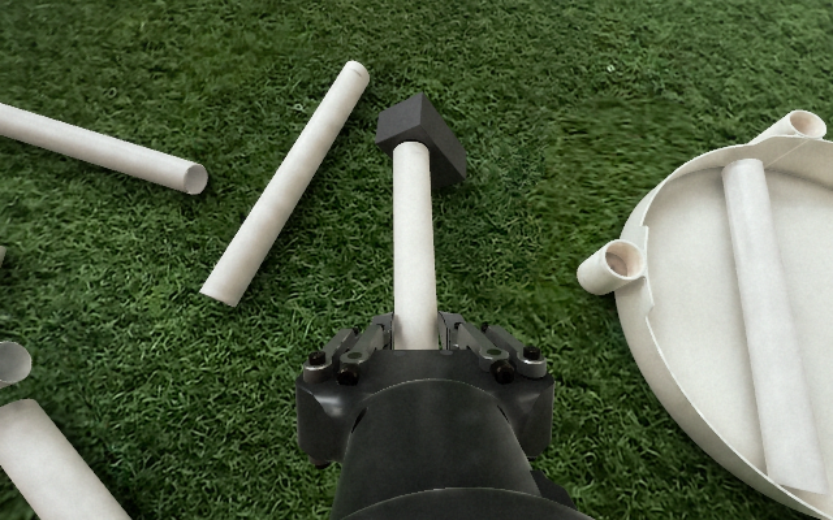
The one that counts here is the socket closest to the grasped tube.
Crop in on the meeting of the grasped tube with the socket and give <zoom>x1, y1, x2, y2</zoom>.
<zoom>320, 120, 470, 270</zoom>
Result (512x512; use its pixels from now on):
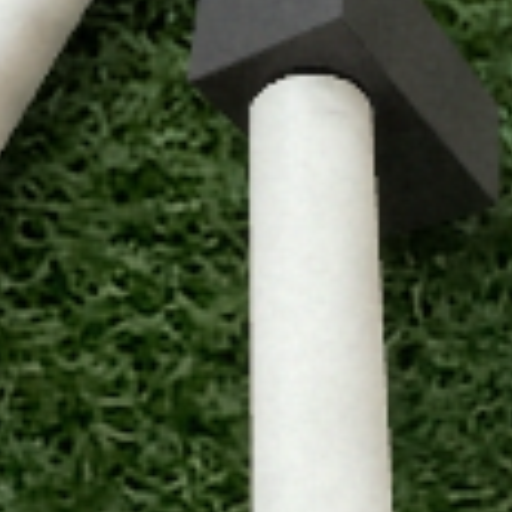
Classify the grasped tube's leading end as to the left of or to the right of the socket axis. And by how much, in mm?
1.0 mm left
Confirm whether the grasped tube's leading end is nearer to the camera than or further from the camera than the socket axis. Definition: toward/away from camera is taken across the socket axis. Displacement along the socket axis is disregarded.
nearer
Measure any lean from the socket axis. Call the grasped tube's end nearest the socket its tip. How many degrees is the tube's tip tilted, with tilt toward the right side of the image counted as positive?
-6°
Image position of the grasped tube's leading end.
(310, 114)
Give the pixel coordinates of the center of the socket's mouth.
(315, 108)
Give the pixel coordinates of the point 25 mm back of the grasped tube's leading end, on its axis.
(313, 200)
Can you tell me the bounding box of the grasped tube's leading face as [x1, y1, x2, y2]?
[250, 73, 371, 152]
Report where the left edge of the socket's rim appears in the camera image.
(254, 101)
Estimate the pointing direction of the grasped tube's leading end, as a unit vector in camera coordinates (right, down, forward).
[-0.03, -0.93, 0.36]
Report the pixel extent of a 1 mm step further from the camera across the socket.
2.6
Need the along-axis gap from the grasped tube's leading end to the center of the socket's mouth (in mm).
4.2
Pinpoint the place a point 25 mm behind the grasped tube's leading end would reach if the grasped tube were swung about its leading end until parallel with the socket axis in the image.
(302, 200)
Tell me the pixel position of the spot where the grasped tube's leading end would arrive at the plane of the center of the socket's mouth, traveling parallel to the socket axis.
(312, 100)
